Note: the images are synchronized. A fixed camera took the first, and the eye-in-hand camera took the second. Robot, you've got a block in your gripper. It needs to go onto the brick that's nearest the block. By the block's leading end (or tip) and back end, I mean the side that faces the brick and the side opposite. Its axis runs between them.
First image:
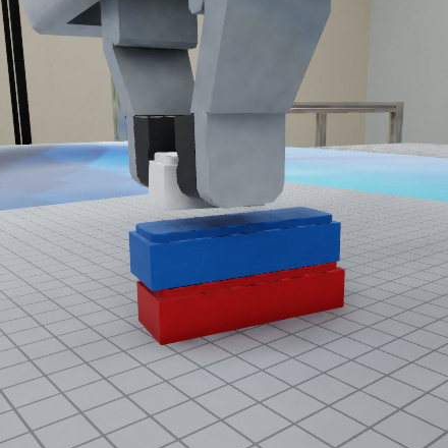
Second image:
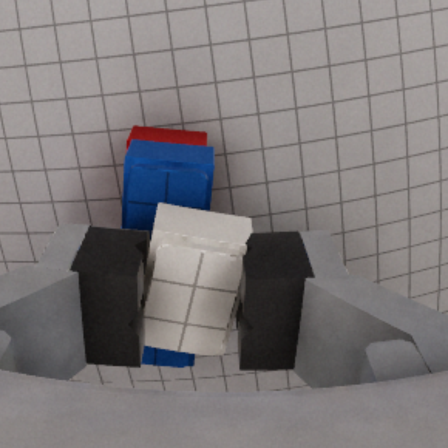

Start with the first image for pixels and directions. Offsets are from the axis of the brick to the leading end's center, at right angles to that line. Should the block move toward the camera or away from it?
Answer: toward
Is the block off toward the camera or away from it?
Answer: away
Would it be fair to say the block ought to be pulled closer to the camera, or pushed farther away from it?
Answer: pulled
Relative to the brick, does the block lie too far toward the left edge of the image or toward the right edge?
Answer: It lies too far toward the left edge.
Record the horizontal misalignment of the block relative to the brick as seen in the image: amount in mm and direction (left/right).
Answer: 7.4 mm left
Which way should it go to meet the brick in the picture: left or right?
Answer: Right
